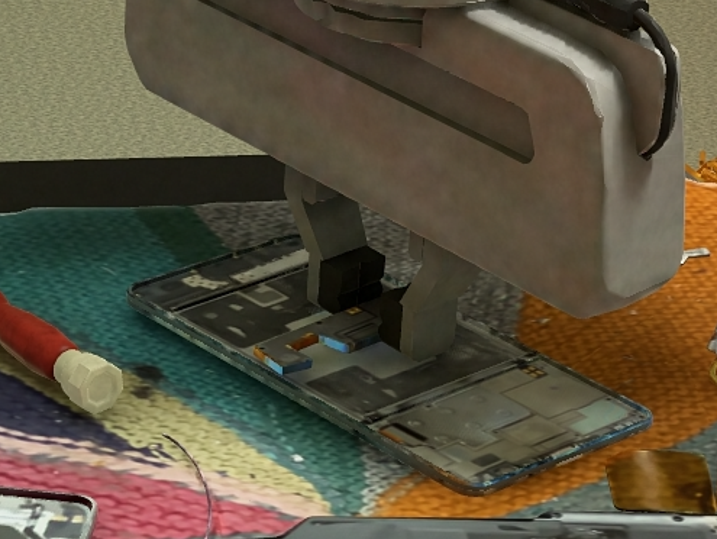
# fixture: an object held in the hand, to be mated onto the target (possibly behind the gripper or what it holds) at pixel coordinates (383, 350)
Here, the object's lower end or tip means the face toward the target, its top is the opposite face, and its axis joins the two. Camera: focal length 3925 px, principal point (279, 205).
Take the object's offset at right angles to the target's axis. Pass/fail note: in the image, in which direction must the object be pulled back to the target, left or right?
Right
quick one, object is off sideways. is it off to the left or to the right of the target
to the left
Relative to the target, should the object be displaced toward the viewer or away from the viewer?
Toward the viewer
